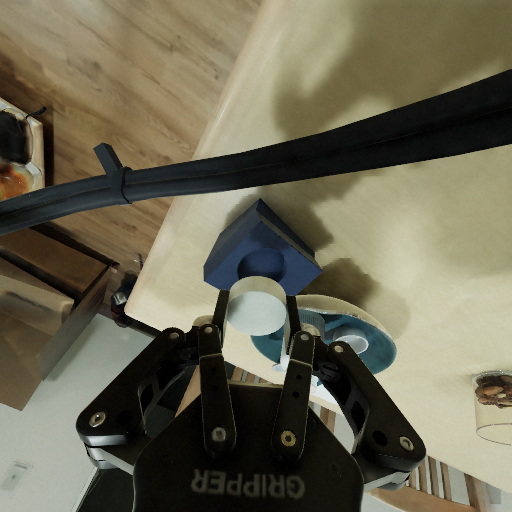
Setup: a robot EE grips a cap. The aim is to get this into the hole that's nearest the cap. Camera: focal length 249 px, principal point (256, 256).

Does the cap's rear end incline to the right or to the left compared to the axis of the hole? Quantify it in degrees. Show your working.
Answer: Leading end at (257, 299)
10 mm back along its center line: (256, 308)
If it were straight, that would be at (259, 308)
The difference has a component of 2.9 px to the left
At about 1.38 px/mm, that's 2.9 / 1.38 = 2.1 mm
Its rear end leans asin(2.1 / 10) = 12° that way, so its leading end points to the right
Answer: left, 12°
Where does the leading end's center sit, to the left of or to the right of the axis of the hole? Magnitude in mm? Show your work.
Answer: Leading end at (257, 299), hole at (262, 269)
Gap along the axis ≈ 35.7 mm
Pushed straight in, it lands at (249, 271)
Its miss has a component of 13.0 px to the left
Scale that way ≈ 1.13 px/mm
Offset = 13.0 / 1.13 = 11.5 mm
Answer: left, 11.5 mm
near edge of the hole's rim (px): (256, 249)
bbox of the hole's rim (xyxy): [237, 248, 287, 289]
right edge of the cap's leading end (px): (285, 294)
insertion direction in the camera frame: [-0.18, -0.54, 0.82]
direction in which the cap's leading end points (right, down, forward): [0.04, -0.54, 0.84]
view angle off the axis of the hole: 38°
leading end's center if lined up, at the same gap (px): (272, 297)
